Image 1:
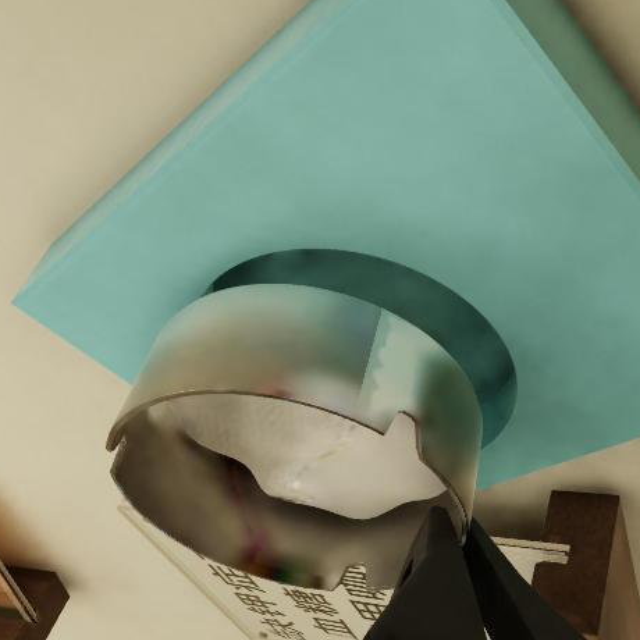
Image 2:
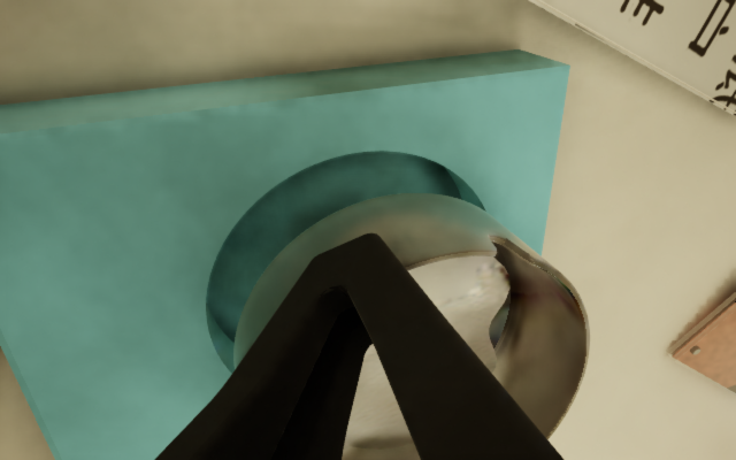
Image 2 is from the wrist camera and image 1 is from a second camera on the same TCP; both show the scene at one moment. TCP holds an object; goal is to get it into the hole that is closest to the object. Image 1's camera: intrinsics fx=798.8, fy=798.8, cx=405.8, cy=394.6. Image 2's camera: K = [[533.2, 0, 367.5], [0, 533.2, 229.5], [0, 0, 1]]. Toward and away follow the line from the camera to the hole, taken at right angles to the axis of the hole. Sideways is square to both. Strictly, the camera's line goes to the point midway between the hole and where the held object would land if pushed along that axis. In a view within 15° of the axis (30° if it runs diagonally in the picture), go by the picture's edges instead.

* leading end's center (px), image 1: (318, 403)
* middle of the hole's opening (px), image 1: (351, 377)
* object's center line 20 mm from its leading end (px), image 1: (297, 470)
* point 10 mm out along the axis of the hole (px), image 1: (343, 407)
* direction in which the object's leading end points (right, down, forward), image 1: [0.17, -0.77, 0.62]
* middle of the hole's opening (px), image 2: (362, 294)
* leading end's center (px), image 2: (387, 328)
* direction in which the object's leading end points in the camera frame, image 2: [-0.33, -0.45, 0.83]
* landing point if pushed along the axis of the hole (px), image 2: (374, 305)
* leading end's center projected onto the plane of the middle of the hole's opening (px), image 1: (328, 370)
